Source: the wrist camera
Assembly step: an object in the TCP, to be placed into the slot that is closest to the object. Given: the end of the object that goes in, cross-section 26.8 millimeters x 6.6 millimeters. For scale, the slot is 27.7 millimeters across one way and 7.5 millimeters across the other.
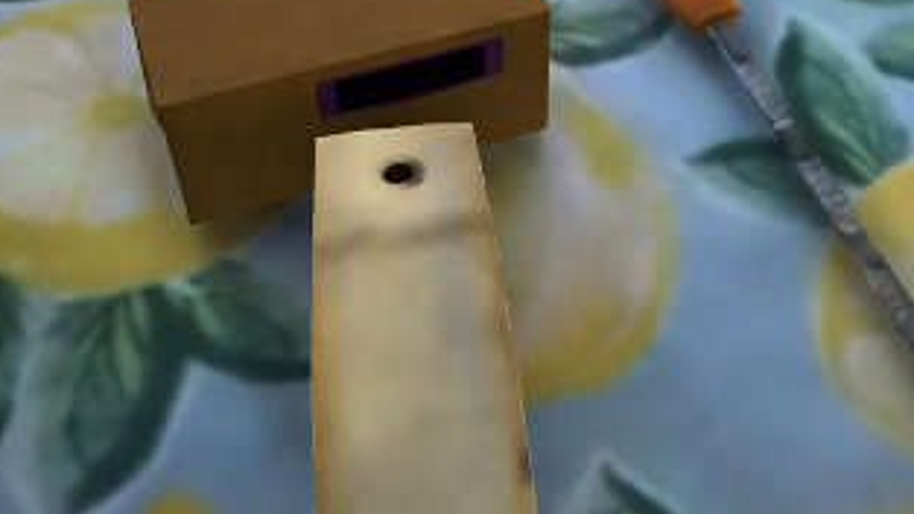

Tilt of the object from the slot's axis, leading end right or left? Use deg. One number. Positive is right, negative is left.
11
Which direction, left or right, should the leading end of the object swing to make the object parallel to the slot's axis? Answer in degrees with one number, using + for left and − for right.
11
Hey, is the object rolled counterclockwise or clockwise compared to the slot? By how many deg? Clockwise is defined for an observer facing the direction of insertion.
0 deg
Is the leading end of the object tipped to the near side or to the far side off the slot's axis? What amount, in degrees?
10 deg to the far side
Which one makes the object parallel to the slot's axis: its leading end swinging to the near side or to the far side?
near side
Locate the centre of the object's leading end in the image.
(392, 139)
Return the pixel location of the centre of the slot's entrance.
(412, 79)
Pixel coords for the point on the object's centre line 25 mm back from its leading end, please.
(402, 238)
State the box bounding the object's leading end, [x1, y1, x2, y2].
[316, 118, 466, 159]
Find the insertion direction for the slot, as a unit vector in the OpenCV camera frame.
[-0.36, -0.65, 0.67]
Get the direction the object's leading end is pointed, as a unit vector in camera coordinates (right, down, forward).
[-0.12, -0.60, 0.79]
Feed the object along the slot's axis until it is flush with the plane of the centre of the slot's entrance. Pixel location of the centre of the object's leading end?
(369, 91)
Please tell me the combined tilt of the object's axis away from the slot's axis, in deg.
15
